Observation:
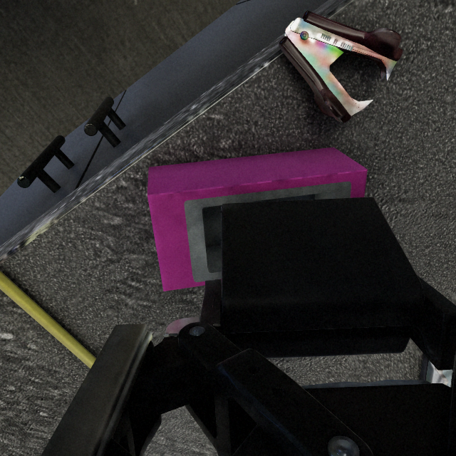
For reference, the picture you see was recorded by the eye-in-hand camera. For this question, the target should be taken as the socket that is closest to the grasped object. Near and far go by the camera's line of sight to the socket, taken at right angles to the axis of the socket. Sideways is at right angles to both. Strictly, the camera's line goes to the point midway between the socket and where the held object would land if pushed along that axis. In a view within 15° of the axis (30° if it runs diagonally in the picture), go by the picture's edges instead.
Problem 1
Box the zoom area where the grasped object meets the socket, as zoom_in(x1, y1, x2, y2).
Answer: zoom_in(140, 90, 410, 360)
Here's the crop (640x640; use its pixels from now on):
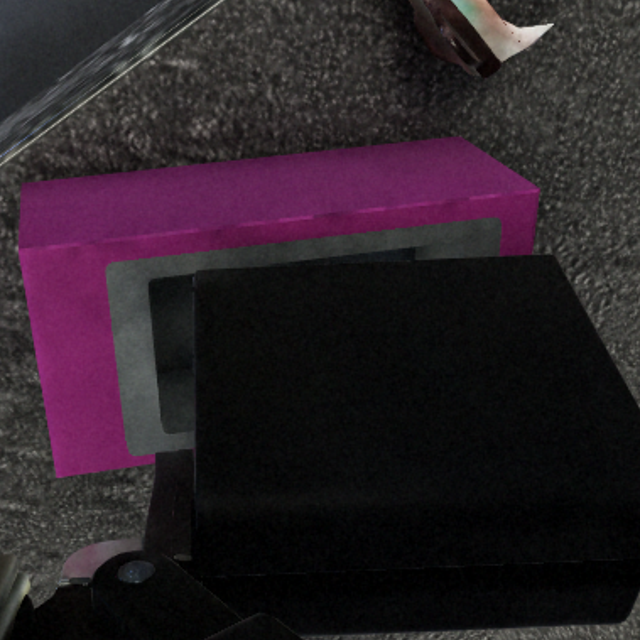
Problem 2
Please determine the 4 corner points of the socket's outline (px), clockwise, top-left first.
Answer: [146, 279], [465, 240], [453, 393], [162, 435]
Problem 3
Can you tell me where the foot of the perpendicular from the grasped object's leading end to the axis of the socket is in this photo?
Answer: [334, 382]
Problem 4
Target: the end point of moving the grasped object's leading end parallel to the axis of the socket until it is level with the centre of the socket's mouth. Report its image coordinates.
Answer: [341, 300]
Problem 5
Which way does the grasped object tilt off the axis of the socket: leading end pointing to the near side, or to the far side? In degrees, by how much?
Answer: near side, 5.6 degrees
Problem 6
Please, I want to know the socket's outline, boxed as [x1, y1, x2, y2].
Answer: [146, 240, 465, 435]
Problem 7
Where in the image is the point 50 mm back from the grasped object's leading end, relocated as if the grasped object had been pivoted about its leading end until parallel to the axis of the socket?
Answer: [468, 485]
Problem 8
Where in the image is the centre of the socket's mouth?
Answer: [310, 340]
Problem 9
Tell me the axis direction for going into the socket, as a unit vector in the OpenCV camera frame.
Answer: [-0.17, -0.45, 0.88]
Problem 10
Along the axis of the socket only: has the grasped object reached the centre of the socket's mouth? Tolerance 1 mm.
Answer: no
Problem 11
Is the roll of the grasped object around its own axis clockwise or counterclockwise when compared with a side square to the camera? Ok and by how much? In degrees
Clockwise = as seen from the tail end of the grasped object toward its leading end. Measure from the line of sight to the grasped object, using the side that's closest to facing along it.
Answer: clockwise, 14.5 degrees
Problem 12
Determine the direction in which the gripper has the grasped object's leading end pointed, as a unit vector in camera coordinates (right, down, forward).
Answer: [-0.02, -0.62, 0.78]
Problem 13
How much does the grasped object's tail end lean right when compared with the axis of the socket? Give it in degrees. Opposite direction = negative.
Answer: -12.8
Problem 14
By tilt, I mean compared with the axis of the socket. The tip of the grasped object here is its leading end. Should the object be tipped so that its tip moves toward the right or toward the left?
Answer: Its tip should move toward the left.
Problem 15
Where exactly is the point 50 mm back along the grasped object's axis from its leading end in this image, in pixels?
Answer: [416, 532]
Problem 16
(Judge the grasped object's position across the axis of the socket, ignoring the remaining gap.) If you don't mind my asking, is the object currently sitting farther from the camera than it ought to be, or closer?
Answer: closer
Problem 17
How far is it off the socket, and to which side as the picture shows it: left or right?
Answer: 10.7 mm to the right
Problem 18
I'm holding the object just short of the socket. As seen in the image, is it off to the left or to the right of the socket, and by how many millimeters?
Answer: To the right, 10.7 mm
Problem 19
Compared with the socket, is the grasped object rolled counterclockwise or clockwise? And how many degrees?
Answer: 0.0 degrees
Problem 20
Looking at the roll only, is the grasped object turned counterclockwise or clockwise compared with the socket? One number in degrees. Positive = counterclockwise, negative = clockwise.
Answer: 0.0
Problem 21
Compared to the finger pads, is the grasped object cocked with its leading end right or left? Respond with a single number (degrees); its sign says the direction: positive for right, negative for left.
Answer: -0.2
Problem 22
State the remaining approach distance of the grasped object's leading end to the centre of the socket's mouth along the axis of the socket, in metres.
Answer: 0.0190 m
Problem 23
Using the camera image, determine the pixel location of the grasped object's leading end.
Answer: [367, 339]
